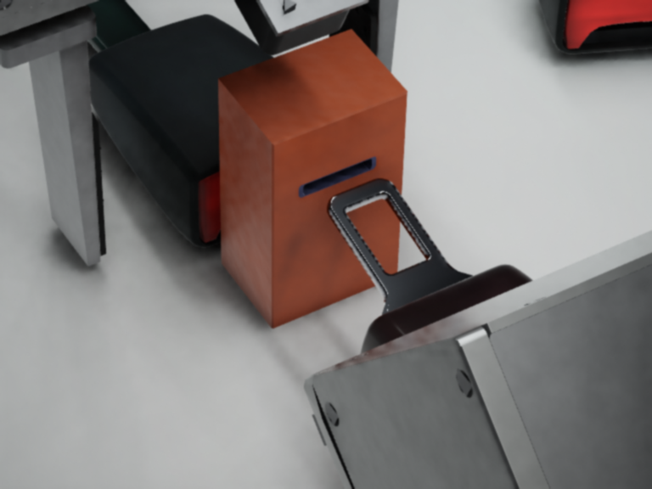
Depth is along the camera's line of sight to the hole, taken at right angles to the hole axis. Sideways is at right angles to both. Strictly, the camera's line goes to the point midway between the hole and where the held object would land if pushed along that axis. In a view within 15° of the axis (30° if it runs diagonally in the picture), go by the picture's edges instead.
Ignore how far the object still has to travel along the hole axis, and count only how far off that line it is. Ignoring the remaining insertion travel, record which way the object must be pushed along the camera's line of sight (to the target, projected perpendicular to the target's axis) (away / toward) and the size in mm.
Away, 1.1 mm
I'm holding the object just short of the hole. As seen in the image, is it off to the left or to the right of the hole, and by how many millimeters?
To the right, 1.3 mm
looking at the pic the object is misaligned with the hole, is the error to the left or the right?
to the right
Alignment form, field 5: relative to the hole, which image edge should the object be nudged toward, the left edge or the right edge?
Left edge
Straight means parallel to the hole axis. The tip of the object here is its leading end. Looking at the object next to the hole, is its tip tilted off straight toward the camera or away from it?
Its tip is tilted off toward the camera.
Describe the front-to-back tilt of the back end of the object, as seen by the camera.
Leaning away from the camera
